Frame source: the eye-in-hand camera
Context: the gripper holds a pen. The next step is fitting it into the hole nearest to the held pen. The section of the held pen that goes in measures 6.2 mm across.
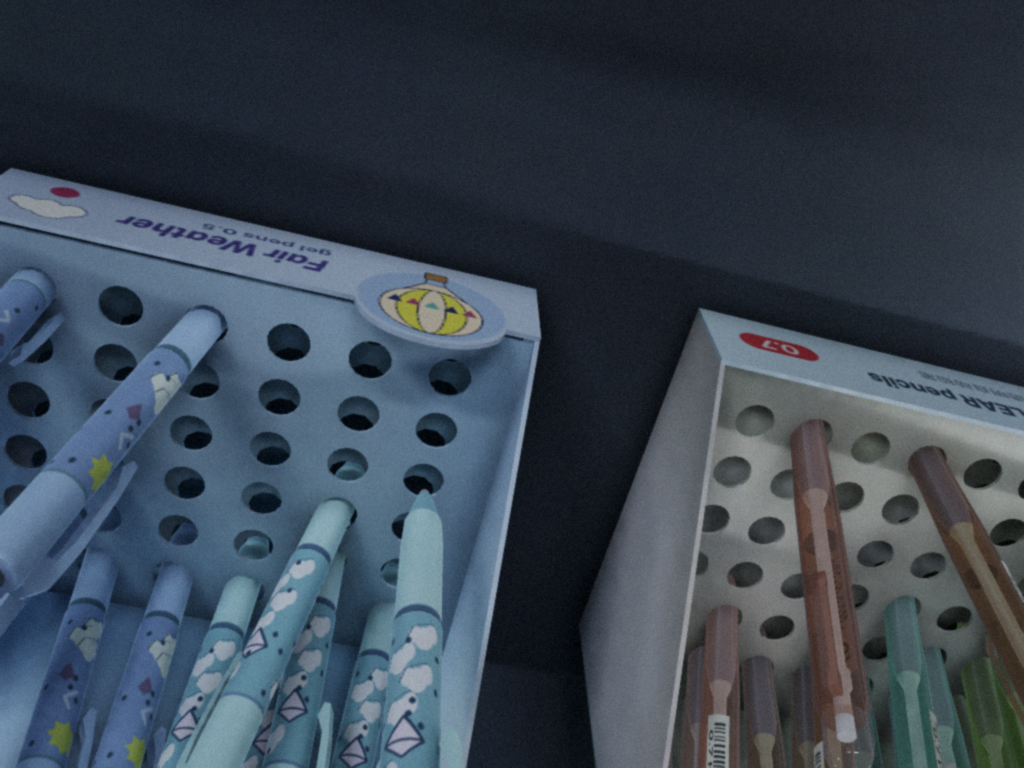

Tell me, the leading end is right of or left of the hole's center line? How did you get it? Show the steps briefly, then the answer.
Leading end at (424, 492), hole at (436, 430)
Gap along the axis ≈ 25.4 mm
Pushed straight in, it lands at (427, 442)
Its miss has a component of 7.8 px left
Scale that way ≈ 3.57 px/mm
Offset = 7.8 / 3.57 = 2.2 mm
=> left
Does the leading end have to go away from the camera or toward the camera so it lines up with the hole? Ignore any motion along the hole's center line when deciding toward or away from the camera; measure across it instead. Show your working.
Leading end at (424, 492), hole at (436, 430)
Gap along the axis ≈ 25.4 mm
Pushed straight in, it lands at (427, 442)
Its miss has a component of 12.1 px away from the camera
Scale that way ≈ 3.06 px/mm
Offset = 12.1 / 3.06 = 4.0 mm
=> toward
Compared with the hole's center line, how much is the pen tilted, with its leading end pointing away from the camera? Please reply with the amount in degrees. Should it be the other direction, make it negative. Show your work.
If it were straight, the pen would be seen about 34° from end-on
It's seen about 34° from end-on
Its rear end leans 34 - 34 = 0°
=> 0
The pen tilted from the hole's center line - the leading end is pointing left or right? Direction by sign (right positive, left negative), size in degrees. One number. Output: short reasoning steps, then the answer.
Leading end at (424, 492)
50 mm back along its center line: (417, 622)
If it were straight, that would be at (416, 620)
The difference has a component of 1.7 px right
At about 4.59 px/mm, that's 1.7 / 4.59 = 0.4 mm
Its rear end leans asin(0.4 / 50) = 0° that way
=> 0
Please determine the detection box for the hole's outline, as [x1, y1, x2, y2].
[415, 412, 457, 448]
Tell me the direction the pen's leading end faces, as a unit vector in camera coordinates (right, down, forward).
[-0.04, -0.48, 0.88]
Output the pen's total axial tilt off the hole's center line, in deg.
1°
